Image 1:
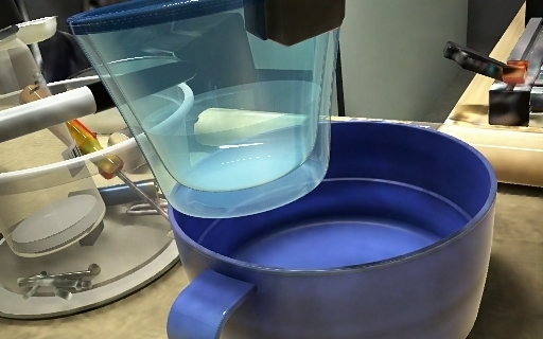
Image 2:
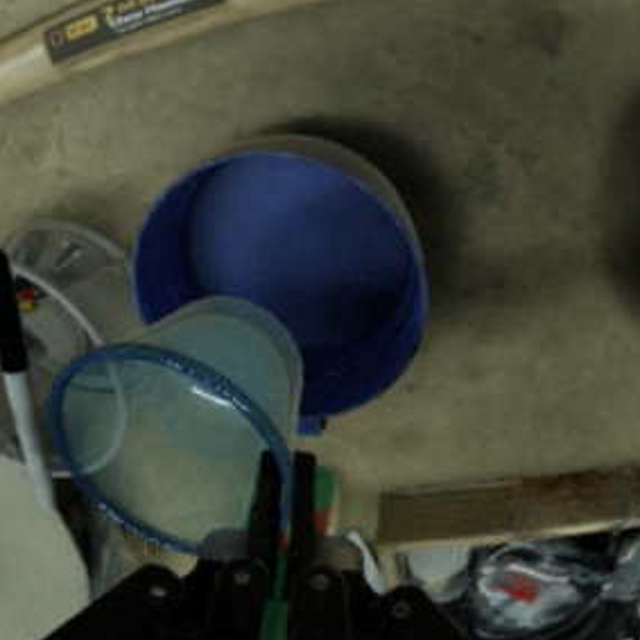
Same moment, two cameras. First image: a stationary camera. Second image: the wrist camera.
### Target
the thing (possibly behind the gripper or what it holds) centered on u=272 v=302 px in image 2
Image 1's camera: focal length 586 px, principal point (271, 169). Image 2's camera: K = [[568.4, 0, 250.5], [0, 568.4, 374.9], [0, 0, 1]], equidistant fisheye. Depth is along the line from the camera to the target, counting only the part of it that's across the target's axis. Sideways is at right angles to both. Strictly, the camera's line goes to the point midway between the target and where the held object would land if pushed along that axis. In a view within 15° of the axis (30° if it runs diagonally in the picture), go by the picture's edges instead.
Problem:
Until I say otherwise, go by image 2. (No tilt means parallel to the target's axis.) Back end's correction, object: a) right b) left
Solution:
a
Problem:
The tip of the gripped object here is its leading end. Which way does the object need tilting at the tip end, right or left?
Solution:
Left
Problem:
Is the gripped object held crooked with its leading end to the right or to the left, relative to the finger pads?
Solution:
right
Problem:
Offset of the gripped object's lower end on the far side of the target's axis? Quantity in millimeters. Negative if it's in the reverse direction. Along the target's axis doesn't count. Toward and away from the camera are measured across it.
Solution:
26.1
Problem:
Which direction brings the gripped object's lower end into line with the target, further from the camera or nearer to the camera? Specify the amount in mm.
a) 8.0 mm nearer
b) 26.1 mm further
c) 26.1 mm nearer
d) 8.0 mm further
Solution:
c
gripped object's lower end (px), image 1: (248, 185)
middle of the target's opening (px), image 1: (326, 177)
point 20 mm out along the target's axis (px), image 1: (320, 121)
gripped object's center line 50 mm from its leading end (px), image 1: (215, 30)
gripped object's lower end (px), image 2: (235, 357)
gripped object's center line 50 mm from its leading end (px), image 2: (176, 443)
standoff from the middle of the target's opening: 3.8 mm
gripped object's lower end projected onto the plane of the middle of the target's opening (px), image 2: (238, 352)
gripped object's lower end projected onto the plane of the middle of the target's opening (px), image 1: (250, 195)
